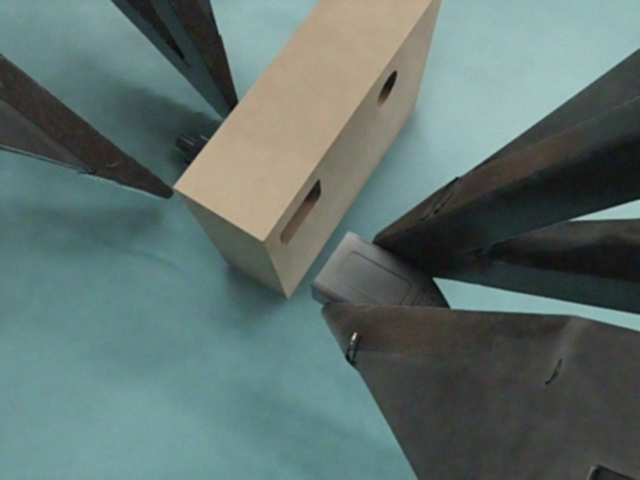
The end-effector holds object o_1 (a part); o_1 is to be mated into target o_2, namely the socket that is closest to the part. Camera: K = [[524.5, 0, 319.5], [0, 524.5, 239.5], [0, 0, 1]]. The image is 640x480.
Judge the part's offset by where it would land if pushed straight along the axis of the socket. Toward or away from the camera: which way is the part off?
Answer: Toward the camera

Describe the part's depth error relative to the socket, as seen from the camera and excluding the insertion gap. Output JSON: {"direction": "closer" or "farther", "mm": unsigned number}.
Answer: {"direction": "closer", "mm": 9}

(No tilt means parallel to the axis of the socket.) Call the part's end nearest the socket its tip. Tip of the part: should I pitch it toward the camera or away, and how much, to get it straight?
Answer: Toward, 4.0°

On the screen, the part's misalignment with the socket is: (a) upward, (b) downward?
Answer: (b) downward

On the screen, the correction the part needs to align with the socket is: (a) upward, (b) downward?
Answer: (a) upward
